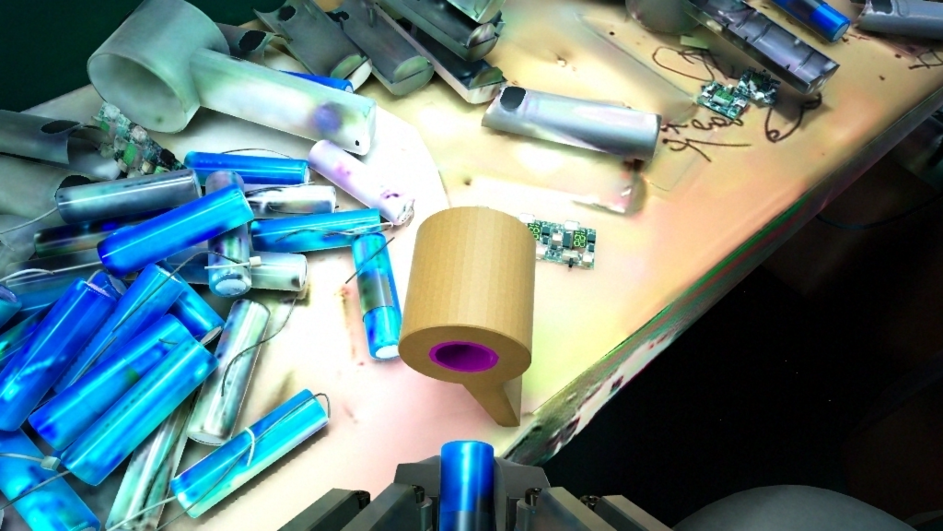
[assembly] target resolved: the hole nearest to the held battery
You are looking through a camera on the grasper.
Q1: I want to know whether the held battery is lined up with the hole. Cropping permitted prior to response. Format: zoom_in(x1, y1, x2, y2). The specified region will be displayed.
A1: zoom_in(360, 251, 640, 531)
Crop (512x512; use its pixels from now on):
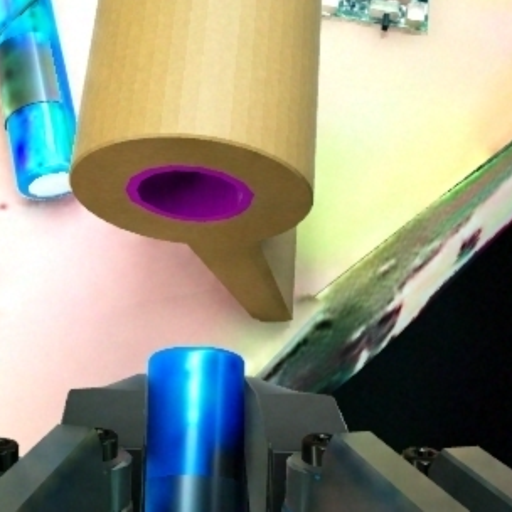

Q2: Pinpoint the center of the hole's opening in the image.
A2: (190, 195)

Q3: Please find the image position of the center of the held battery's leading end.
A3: (196, 357)

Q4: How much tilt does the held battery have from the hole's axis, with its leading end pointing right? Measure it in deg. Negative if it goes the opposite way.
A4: -4

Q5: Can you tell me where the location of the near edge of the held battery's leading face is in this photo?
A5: (198, 344)

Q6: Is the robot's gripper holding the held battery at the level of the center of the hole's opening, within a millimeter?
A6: no

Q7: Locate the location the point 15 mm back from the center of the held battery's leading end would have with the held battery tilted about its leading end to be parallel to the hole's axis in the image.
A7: (188, 440)

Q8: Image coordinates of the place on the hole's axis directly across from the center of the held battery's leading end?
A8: (173, 354)

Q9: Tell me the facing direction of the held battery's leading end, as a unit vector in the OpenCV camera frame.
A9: [0.02, -0.87, 0.50]

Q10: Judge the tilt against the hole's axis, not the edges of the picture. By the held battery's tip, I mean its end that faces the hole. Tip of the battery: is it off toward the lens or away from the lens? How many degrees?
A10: Toward the lens, 4°

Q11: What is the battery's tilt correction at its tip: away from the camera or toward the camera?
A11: The tip needs 4° away from the camera.

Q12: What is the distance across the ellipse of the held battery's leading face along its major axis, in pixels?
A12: 97

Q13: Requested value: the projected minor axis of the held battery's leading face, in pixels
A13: 25

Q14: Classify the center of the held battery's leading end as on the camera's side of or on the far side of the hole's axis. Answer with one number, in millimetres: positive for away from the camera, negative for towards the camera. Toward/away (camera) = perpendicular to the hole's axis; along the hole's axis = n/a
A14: 0.2

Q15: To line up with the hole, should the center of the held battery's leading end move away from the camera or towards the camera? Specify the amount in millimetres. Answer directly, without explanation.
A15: 0.2 mm towards

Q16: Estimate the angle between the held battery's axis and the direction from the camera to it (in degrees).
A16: 76

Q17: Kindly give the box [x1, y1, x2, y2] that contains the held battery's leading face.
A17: [147, 344, 244, 369]

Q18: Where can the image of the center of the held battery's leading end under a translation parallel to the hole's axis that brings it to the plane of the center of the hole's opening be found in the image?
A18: (211, 198)
